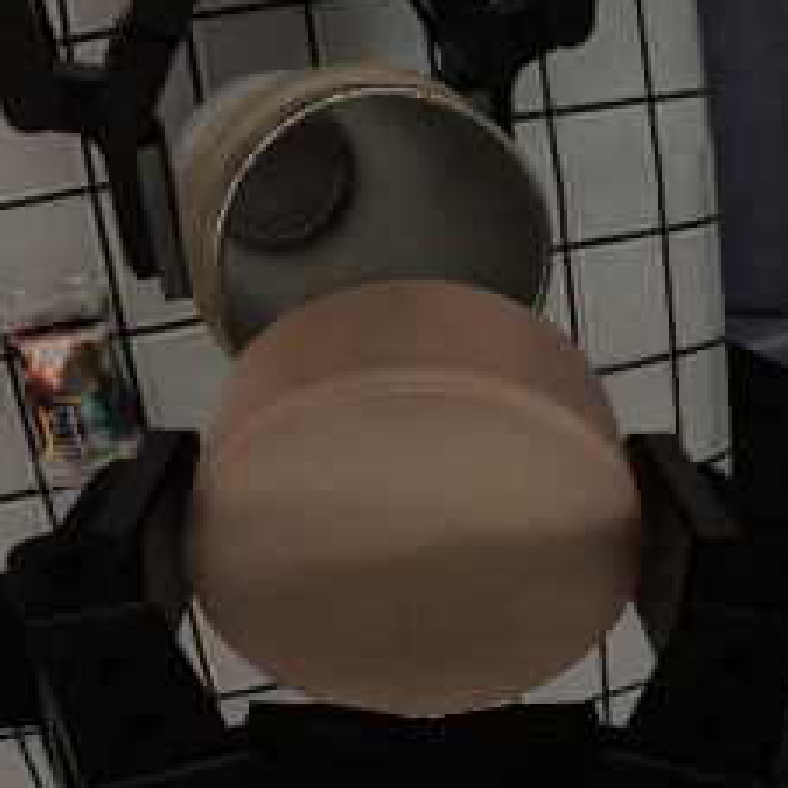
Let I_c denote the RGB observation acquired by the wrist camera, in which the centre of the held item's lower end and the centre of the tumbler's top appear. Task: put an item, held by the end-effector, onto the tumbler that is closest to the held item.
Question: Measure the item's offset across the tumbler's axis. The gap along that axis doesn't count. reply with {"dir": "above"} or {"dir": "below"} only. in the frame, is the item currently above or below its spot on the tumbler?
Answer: {"dir": "below"}
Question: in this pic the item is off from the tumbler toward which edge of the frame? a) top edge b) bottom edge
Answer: b
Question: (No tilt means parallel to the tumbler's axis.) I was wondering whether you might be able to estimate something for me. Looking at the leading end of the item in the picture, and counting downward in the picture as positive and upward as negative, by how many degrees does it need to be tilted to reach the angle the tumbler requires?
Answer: +16°
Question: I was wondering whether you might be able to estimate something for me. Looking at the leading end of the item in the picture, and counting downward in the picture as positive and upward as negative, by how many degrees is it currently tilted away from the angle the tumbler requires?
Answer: -16°
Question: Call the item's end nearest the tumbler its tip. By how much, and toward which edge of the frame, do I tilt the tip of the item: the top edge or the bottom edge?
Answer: 16° toward the bottom edge
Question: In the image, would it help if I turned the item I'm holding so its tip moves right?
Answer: No
